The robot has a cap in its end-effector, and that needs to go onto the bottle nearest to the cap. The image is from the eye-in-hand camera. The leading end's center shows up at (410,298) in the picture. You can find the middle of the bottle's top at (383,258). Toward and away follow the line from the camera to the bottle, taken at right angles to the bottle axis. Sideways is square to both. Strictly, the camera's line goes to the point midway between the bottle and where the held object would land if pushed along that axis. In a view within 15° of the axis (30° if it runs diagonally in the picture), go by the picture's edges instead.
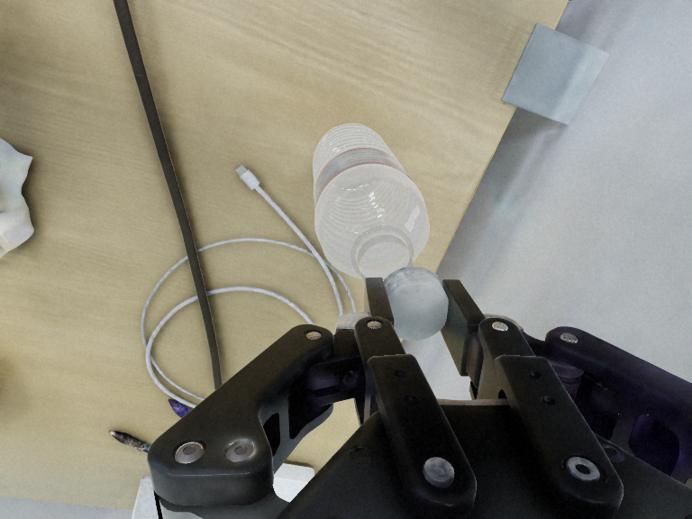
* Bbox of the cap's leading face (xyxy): [376, 266, 445, 328]
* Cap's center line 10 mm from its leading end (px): (415,309)
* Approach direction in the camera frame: [-0.08, -0.48, 0.88]
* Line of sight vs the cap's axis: 28°
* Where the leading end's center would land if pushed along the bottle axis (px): (396,261)
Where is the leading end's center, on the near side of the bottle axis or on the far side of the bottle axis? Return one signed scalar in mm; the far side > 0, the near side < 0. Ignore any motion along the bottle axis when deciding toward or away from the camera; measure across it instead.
4
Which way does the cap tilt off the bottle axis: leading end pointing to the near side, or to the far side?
Far side
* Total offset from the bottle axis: 7 mm
